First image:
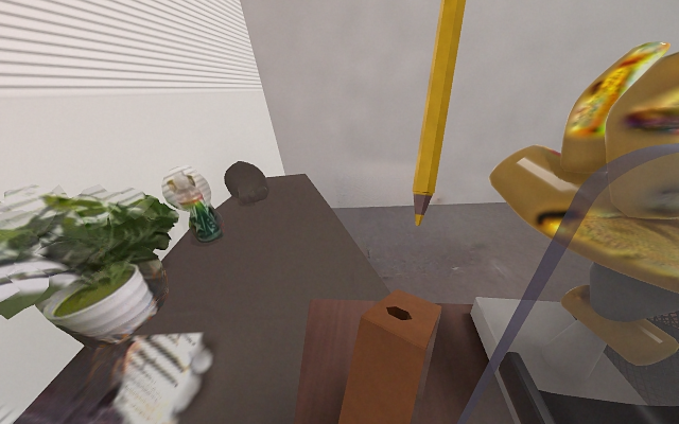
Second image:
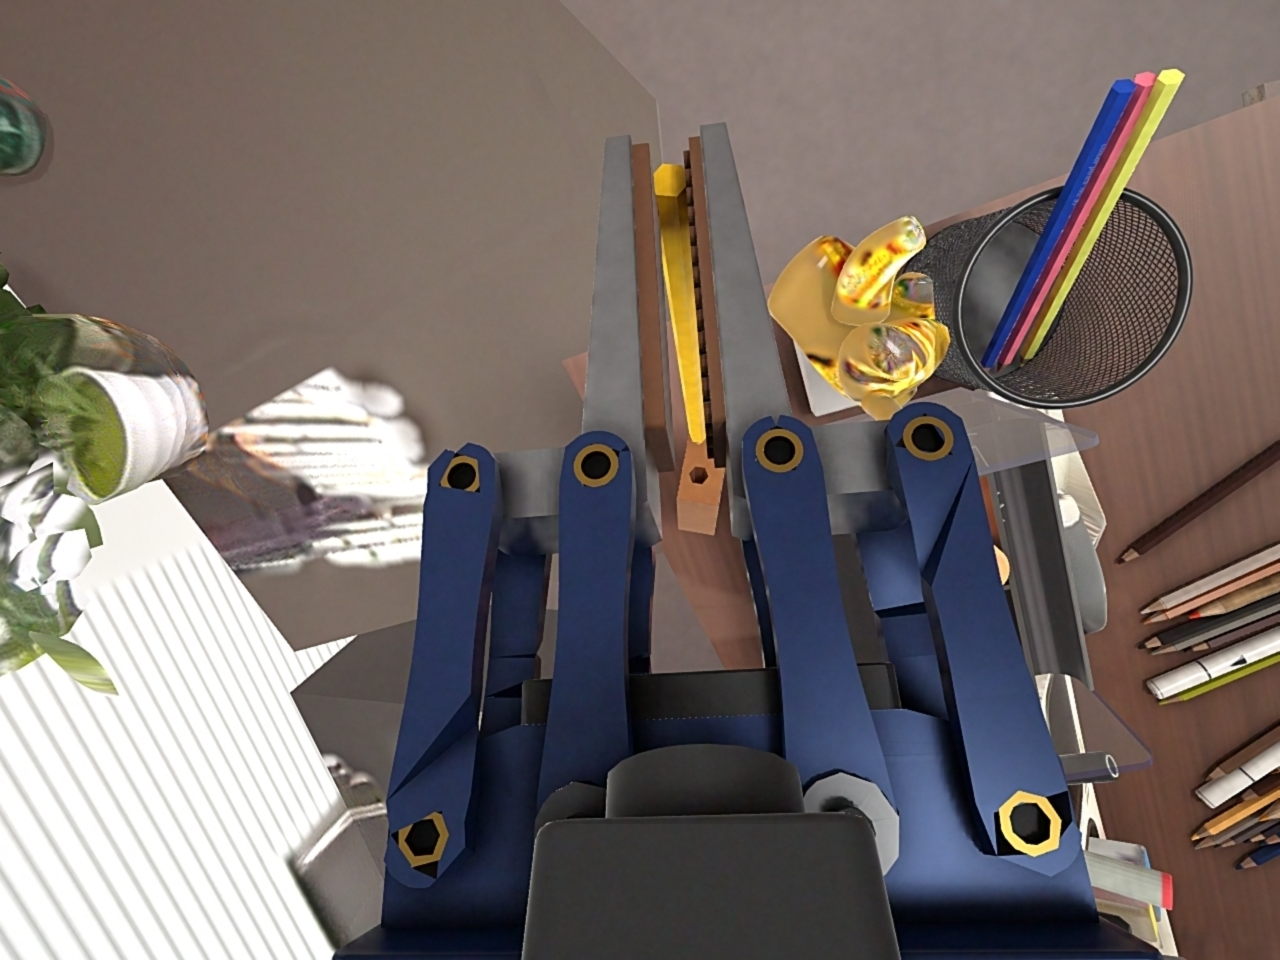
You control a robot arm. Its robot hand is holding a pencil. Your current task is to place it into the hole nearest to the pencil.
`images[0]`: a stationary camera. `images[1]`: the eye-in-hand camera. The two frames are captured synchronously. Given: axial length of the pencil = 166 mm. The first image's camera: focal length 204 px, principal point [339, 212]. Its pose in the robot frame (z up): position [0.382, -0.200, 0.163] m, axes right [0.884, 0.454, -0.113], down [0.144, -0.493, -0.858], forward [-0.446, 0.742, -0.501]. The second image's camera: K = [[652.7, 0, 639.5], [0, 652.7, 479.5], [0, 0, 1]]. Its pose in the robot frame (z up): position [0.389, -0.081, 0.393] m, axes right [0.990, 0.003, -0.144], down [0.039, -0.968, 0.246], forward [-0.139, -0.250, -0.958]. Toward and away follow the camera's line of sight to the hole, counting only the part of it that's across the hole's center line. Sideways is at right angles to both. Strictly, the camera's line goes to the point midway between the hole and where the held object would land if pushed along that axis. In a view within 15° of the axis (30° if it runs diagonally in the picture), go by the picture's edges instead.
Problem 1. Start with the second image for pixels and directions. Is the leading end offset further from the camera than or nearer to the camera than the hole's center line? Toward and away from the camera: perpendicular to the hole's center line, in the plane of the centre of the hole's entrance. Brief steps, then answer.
The second image: leading end at [699, 443], hole at [698, 475]
The first image: leading end at [417, 225], hole at [398, 313]
Let g be the gap along the axis, d the offset away from the second image's camera, and s the offset to the right in the second image
s ≈ -0.3 mm
In the second image it looks 13.7 mm out along the axis: 0.34 g + 0.94 d = 13.7
In the first image it looks 30.0 mm out along the axis: 0.92 g + 0.39 d - 0.03 s = 30.0
Solving: g = 31.2 mm, d = 3.3 mm
=> further
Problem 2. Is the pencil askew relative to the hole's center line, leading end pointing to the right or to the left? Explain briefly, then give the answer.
Leading end at [699, 443]
50 mm back along its center line: [694, 402]
If it were straight, that would be at [701, 388]
The difference has a component of 6.2 px to the left
At about 2.84 px/mm, that's 6.2 / 2.84 = 2.2 mm
Its back end leans asin(2.2 / 50) = 3° that way, so its leading end points to the right
=> right
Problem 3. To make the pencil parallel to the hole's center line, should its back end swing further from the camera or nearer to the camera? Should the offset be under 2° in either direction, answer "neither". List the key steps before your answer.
If it were straight, the pencil would be seen about 23° from end-on
It's seen about 17° from end-on
Its back end leans 23 - 17 = 6° nearer to the camera, so its leading end points further from the camera
=> further
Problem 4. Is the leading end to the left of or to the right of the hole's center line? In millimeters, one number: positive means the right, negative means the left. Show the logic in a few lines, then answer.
Leading end at [699, 443], hole at [698, 475]
Gap along the axis ≈ 31.1 mm
Pushed straight in, it lands at [698, 468]
Its miss has a component of 0.6 px to the left
Scale that way ≈ 2.14 px/mm
Offset = 0.6 / 2.14 = 0.3 mm
=> -0.3
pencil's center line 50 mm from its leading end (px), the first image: [440, 78]
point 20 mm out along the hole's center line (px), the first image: [410, 257]
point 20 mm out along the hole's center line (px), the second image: [699, 459]
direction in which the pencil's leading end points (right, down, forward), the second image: [0.12, 0.23, 0.97]
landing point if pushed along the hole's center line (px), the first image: [399, 309]
